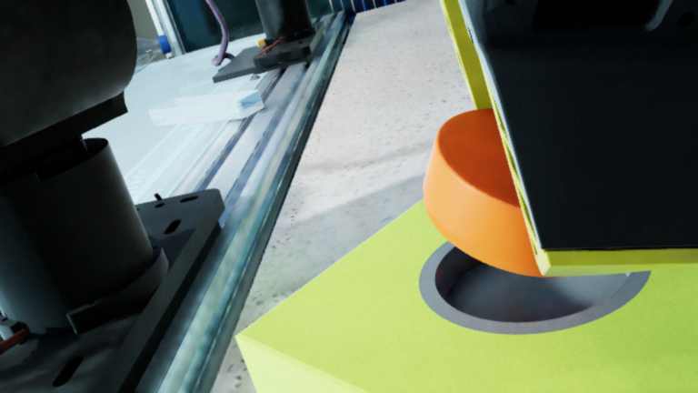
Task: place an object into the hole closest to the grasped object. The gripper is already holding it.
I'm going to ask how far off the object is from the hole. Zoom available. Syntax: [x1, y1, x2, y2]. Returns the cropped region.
[358, 53, 698, 393]
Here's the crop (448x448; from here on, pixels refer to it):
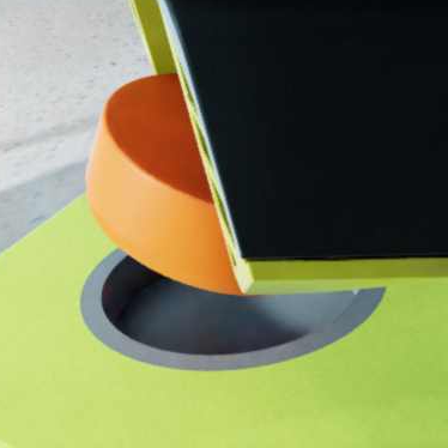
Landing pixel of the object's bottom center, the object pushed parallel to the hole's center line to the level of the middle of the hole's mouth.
(219, 276)
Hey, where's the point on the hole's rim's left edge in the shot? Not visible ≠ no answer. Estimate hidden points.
(101, 295)
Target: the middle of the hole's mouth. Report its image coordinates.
(224, 278)
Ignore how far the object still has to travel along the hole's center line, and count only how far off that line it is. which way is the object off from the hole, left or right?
left
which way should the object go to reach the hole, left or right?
right
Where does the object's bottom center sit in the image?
(208, 211)
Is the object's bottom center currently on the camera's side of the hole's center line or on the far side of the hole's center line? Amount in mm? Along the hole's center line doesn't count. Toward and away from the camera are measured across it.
far side, 1 mm
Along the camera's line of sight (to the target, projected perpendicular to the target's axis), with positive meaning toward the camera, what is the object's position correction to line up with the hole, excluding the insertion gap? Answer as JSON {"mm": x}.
{"mm": 1}
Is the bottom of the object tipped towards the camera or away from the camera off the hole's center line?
away
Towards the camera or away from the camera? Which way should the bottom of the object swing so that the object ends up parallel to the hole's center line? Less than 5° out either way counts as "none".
towards
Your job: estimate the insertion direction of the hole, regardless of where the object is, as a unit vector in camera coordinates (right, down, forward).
[0.25, 0.89, 0.38]
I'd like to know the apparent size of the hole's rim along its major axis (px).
261 px
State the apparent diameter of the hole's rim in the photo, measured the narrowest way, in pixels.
133 px
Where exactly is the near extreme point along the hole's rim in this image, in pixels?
(238, 353)
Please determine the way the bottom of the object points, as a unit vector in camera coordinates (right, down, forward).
[-0.12, 0.81, 0.58]
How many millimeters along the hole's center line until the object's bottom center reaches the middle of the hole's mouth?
16 mm
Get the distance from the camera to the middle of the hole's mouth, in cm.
18.1 cm
